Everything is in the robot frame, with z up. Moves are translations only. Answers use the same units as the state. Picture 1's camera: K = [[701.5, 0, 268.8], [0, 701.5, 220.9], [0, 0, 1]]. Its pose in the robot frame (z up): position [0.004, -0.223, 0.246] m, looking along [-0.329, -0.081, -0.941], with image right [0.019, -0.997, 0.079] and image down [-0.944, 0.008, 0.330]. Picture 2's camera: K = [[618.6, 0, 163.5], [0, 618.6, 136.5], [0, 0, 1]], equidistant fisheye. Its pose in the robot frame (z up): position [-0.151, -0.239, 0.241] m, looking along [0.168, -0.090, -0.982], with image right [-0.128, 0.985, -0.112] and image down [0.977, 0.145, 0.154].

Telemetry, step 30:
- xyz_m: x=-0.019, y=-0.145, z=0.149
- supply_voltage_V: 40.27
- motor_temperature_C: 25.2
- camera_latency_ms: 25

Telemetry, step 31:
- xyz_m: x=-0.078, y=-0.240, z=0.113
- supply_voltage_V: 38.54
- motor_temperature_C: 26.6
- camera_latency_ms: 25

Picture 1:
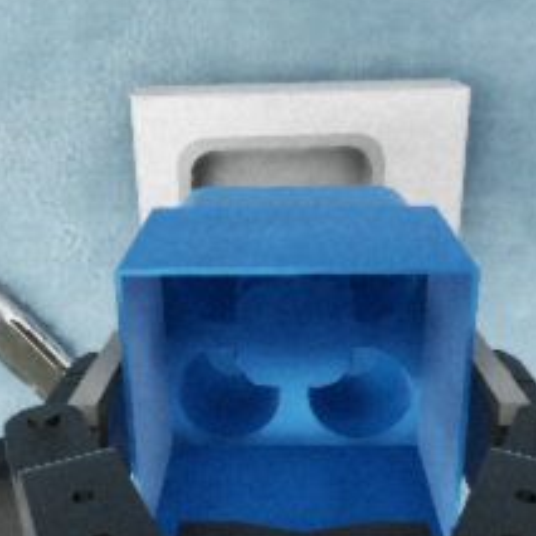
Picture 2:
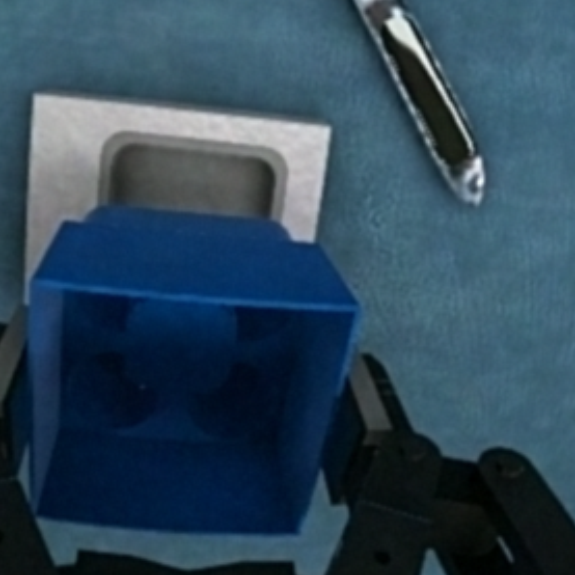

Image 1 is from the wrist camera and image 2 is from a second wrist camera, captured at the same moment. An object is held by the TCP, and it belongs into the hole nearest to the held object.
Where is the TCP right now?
x=-0.078, y=-0.240, z=0.113
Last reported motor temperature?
26.6 C
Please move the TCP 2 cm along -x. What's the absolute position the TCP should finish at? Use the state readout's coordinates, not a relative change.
x=-0.098, y=-0.240, z=0.113
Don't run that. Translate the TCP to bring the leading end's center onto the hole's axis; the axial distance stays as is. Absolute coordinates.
x=-0.083, y=-0.243, z=0.113
